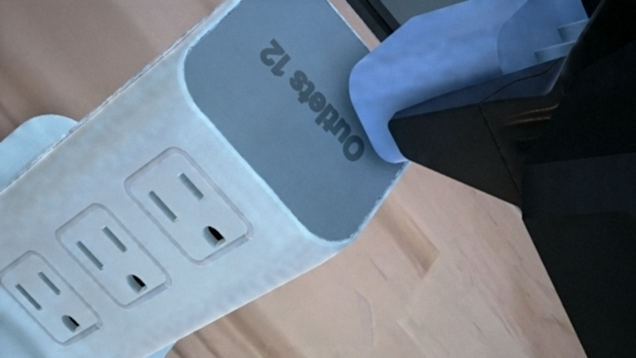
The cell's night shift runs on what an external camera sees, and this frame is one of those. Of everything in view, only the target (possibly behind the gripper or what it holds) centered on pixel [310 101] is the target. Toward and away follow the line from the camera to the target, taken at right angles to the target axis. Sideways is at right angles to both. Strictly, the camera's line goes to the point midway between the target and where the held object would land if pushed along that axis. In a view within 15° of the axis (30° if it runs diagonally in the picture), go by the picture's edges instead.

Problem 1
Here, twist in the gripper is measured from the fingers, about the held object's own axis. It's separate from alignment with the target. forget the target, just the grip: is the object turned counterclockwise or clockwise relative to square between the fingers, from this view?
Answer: clockwise
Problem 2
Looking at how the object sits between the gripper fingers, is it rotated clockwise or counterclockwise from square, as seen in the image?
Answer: Clockwise
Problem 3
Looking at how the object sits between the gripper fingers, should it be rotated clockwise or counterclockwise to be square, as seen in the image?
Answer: Counterclockwise
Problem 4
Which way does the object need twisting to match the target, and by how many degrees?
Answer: Counterclockwise, 6°
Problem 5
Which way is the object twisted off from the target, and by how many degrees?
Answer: Clockwise, 6°
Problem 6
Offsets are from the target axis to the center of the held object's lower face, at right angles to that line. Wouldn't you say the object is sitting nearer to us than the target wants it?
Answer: No
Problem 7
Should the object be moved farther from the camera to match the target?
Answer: No
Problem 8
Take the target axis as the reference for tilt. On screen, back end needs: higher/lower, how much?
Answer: Higher, 15°
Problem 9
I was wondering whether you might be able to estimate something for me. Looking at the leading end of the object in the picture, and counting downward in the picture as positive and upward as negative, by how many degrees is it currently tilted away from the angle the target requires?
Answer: -15°
